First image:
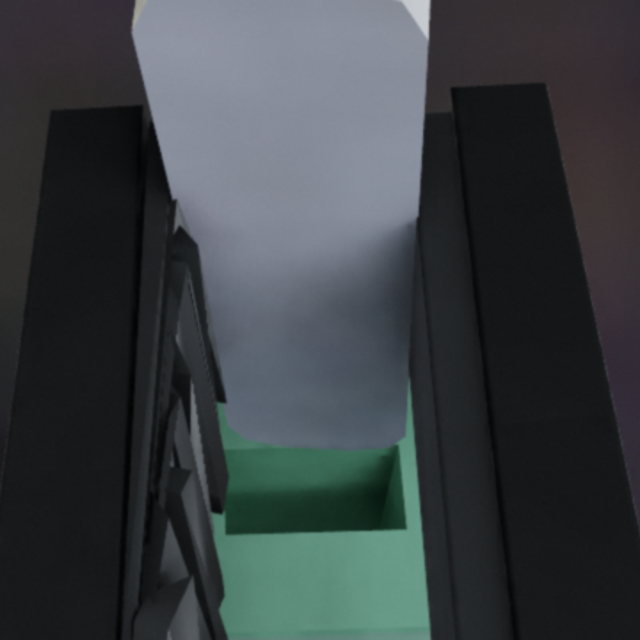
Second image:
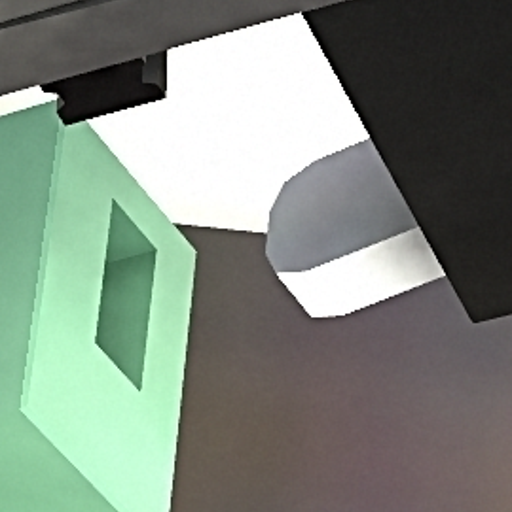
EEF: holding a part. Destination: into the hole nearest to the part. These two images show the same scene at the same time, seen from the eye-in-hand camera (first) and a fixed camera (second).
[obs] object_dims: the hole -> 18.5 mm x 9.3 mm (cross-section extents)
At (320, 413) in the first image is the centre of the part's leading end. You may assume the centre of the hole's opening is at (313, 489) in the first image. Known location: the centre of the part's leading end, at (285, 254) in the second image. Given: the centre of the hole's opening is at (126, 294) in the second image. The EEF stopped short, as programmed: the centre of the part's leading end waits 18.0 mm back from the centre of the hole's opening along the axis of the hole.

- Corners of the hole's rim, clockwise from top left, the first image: (222, 449), (398, 444), (406, 529), (225, 535)
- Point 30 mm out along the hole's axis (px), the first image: (329, 361)
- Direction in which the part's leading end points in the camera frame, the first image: [0.08, 0.47, 0.88]
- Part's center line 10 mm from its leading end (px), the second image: (371, 219)
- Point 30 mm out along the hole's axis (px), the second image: (392, 224)
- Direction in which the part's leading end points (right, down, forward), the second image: [-0.85, 0.31, 0.42]
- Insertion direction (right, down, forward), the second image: [-0.89, 0.20, 0.42]
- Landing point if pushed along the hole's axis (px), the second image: (128, 295)
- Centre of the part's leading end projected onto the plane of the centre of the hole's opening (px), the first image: (311, 485)

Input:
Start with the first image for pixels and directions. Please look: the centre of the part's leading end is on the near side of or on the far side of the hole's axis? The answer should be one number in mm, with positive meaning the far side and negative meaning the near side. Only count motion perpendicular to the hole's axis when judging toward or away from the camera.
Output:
+0.4

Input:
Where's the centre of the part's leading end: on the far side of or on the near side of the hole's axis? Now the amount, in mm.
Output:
Far side, 0.4 mm

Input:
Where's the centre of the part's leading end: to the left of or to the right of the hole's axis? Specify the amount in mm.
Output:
Left, 0.3 mm

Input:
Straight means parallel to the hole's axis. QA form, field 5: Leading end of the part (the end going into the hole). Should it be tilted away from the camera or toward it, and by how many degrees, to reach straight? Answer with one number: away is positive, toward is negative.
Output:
-5°

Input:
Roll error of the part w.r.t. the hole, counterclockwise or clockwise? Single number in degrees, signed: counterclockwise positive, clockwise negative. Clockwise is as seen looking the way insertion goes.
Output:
-7

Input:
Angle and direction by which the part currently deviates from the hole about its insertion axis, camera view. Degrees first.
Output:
7° clockwise

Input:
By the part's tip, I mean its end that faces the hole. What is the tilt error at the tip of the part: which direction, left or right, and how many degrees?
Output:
Right, 4°

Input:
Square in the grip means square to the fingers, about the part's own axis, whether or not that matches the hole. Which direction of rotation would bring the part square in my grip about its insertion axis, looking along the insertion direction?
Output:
Counterclockwise

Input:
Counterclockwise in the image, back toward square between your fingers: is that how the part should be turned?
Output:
Yes

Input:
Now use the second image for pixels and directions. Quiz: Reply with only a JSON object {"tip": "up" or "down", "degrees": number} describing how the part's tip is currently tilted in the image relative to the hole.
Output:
{"tip": "down", "degrees": 6}

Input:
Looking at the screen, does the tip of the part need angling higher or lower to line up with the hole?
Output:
Higher
